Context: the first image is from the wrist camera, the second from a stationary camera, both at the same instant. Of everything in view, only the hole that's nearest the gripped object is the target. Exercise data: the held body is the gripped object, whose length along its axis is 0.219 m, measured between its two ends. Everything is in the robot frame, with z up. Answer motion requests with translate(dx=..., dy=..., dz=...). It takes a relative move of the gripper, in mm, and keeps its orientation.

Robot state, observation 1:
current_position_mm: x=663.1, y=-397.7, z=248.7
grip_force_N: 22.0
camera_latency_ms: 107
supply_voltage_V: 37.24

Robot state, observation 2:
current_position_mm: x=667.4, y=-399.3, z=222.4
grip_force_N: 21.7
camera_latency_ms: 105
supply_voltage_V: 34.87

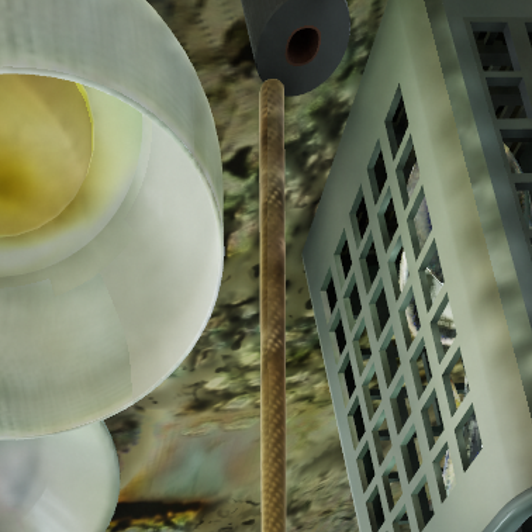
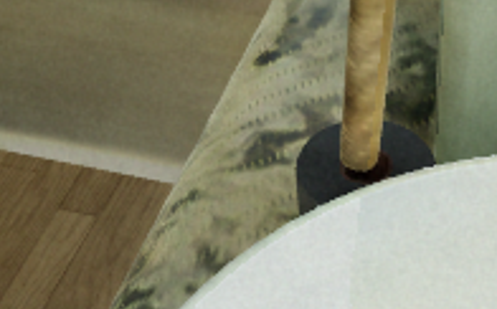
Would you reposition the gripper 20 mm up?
translate(dx=0.0, dy=0.0, dz=20.0)
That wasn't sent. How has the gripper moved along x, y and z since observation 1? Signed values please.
x=4.3, y=-1.6, z=-26.3
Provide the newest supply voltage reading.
34.87 V
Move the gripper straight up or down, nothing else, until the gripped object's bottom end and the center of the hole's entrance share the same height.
translate(dx=0.0, dy=0.0, dz=-10.0)
